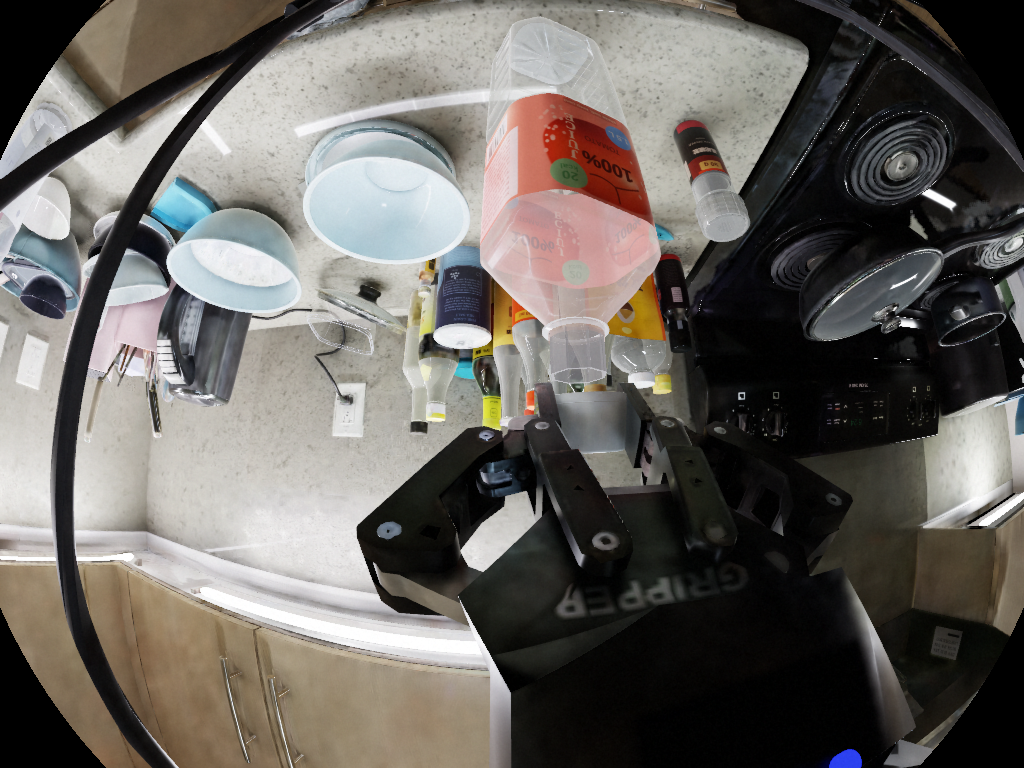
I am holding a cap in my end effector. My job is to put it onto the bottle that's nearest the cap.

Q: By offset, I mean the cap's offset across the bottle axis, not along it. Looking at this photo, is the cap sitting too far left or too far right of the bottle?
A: It's sitting too far right.
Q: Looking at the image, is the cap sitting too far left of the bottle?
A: No
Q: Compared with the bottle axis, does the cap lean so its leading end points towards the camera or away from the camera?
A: towards
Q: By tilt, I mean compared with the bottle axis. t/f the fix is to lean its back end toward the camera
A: true
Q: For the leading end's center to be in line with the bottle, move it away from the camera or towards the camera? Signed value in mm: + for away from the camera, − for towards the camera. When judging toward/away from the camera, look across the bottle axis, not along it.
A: 13.2
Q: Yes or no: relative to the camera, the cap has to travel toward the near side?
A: No
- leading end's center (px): [588, 395]
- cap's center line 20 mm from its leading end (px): [589, 443]
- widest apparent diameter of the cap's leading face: 77 px
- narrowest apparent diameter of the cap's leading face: 8 px
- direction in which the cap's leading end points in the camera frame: [-0.02, -0.99, 0.13]
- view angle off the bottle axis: 74 deg
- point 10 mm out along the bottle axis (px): [579, 397]
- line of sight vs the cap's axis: 84 deg
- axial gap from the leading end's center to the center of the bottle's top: 12.5 mm
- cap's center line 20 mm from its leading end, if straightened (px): [590, 442]
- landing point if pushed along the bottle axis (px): [586, 367]
